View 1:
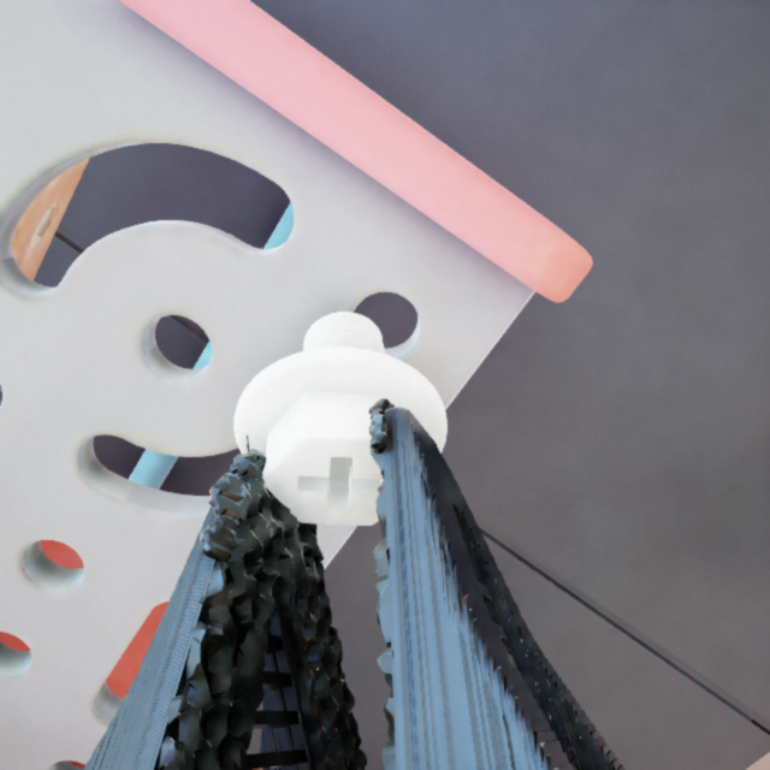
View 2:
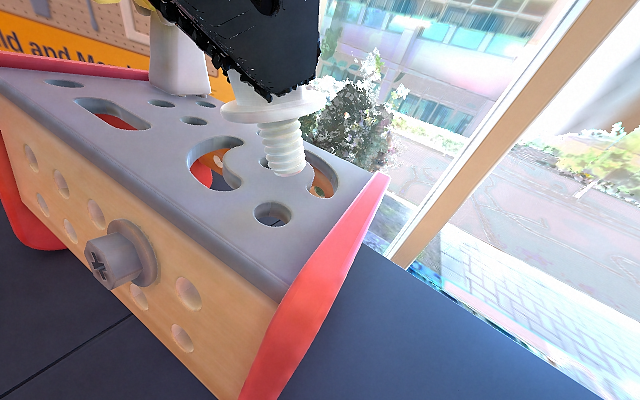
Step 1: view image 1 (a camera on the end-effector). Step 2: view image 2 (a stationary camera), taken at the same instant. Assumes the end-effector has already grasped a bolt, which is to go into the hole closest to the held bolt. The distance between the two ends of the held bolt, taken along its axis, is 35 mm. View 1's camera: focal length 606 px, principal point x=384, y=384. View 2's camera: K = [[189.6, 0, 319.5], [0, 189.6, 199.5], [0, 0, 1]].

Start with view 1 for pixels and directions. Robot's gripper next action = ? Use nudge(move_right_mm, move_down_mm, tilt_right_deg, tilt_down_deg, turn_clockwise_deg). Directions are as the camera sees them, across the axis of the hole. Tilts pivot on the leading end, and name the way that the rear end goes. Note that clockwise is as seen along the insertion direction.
nudge(7.6, 3.0, -2, -22, 0)
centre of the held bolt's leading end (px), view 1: x=345, y=336
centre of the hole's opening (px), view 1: x=385, y=327
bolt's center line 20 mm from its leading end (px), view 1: x=343, y=410
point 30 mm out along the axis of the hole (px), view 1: x=384, y=371
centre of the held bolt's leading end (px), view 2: x=289, y=169
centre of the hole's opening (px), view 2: x=273, y=213
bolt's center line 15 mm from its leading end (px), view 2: x=282, y=132
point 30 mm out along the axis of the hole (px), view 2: x=287, y=146
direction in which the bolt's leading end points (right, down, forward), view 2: [0.08, 0.79, 0.61]
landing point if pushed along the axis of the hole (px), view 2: x=281, y=203
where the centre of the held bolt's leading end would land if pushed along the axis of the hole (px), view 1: x=350, y=313
